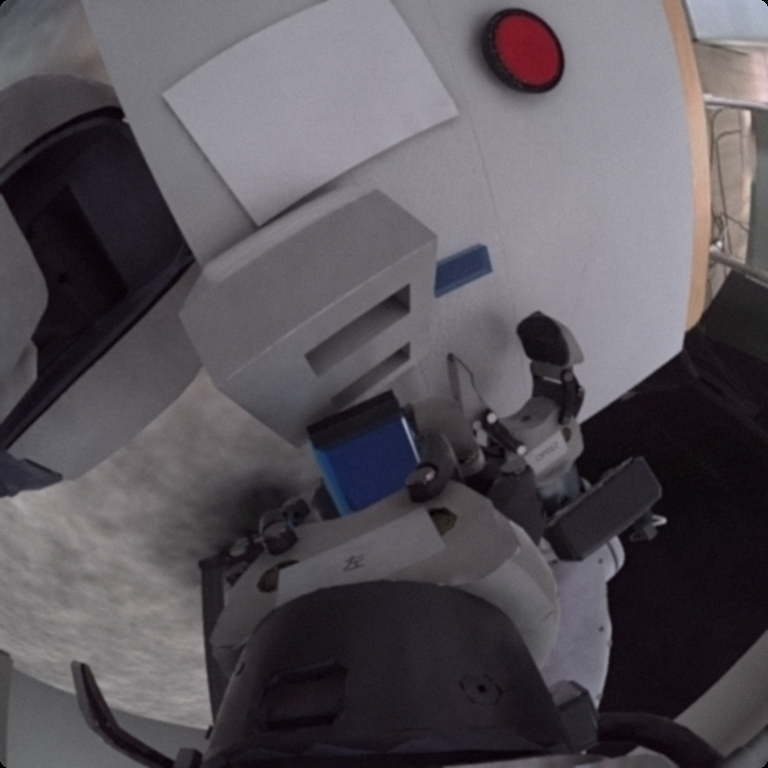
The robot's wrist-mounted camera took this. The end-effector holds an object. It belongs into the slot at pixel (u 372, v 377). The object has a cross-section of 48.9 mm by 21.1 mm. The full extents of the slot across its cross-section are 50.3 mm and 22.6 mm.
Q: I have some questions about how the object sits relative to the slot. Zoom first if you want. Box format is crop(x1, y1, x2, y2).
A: crop(210, 300, 470, 560)
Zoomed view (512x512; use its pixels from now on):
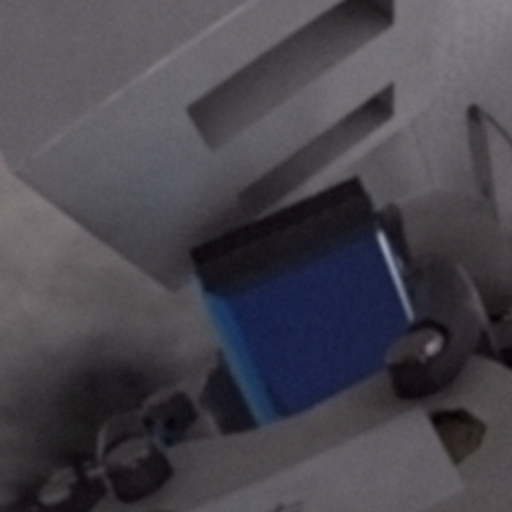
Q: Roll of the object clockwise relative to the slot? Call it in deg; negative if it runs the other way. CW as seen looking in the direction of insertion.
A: -6
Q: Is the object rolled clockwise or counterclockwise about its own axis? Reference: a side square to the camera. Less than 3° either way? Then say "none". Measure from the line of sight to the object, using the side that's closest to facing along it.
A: counterclockwise
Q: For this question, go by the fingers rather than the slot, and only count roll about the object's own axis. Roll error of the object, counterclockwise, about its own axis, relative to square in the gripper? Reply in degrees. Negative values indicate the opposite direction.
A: -1
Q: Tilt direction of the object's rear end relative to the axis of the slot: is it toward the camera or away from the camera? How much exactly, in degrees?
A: 1° away
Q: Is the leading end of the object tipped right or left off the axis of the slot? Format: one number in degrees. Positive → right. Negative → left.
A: +15
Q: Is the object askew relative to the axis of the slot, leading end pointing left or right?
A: right
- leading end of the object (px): (278, 218)
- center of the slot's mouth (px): (320, 153)
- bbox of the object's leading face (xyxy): [187, 171, 364, 259]
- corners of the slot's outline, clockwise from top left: (236, 195), (394, 80), (394, 116), (252, 221)
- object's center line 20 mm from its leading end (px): (307, 288)
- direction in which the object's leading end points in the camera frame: [-0.39, -0.87, 0.32]
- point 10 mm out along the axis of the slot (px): (343, 180)
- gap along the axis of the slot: 7.9 mm
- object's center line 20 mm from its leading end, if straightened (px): (325, 278)
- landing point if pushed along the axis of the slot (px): (261, 195)
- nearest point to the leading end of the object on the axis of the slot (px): (338, 174)
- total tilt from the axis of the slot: 15°
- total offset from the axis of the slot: 19.5 mm
